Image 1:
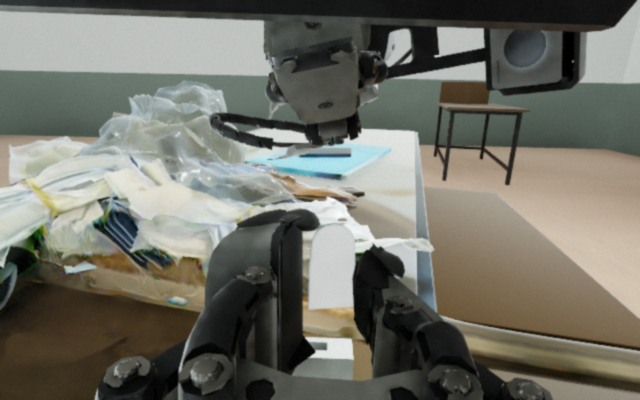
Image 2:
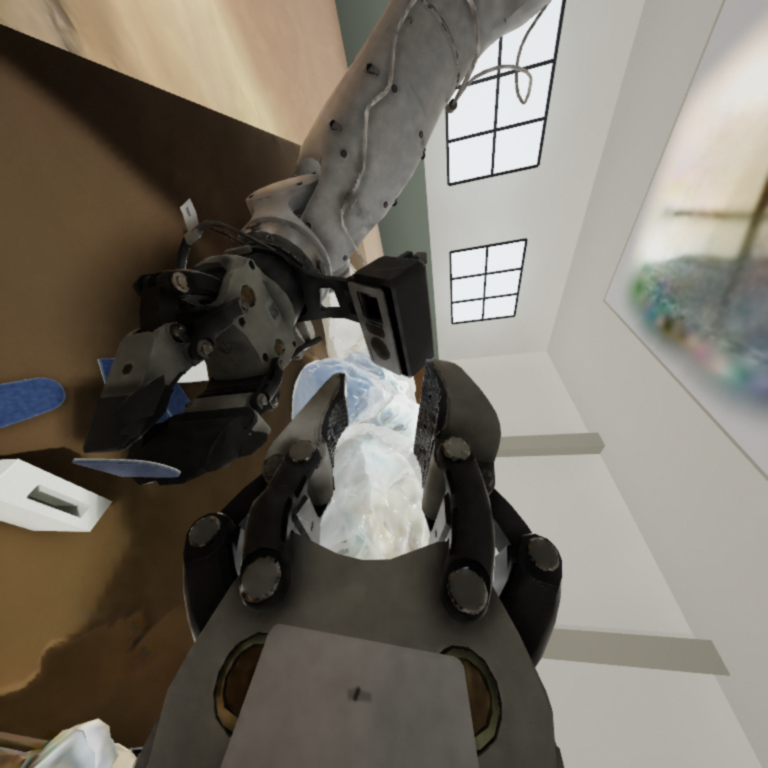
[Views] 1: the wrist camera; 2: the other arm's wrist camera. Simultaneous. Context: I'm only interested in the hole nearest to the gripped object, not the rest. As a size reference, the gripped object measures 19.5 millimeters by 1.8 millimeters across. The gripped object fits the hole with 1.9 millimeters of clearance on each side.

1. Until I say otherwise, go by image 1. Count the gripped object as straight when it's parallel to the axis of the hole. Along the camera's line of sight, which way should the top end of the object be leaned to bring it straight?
Toward the camera
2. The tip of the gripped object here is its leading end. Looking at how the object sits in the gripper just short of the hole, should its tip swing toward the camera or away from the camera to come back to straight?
Its tip should swing 3° away from the camera.
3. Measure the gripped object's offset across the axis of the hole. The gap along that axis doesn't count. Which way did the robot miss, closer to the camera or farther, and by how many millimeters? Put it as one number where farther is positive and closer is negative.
-9.1 mm
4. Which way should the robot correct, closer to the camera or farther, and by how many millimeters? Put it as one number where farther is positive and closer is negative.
+9.1 mm
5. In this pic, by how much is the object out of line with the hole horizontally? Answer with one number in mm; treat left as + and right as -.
-12.1 mm
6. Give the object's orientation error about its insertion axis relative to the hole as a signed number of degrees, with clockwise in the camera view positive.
-11°
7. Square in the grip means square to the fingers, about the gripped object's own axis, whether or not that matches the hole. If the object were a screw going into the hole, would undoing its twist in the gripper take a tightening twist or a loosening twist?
It would take a tightening twist of 11 degrees.
